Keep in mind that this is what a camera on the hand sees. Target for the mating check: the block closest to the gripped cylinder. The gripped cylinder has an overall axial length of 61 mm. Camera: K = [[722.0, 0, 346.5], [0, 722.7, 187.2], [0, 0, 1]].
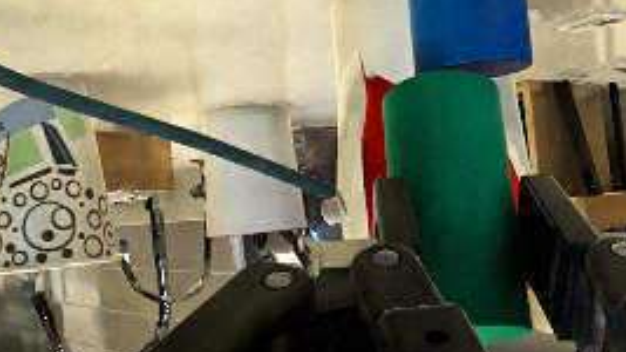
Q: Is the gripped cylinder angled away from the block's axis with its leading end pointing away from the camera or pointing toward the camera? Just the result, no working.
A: away

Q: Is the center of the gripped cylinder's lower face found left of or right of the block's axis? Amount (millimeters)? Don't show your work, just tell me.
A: left, 9 mm

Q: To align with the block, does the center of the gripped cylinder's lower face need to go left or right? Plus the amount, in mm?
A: right, 9 mm

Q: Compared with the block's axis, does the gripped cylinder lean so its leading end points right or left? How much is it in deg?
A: left, 1.2°

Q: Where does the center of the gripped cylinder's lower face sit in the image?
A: (440, 97)

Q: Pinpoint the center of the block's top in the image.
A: (473, 72)

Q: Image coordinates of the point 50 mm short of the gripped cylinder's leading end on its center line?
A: (460, 291)

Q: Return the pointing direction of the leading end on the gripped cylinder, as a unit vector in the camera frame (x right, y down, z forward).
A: [-0.05, -0.93, 0.35]

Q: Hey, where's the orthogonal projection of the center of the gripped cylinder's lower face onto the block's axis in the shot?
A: (475, 94)

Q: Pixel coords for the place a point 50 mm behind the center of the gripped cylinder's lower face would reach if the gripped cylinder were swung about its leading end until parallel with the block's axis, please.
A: (458, 293)

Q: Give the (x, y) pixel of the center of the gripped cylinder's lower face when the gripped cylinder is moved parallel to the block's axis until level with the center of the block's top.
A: (438, 76)
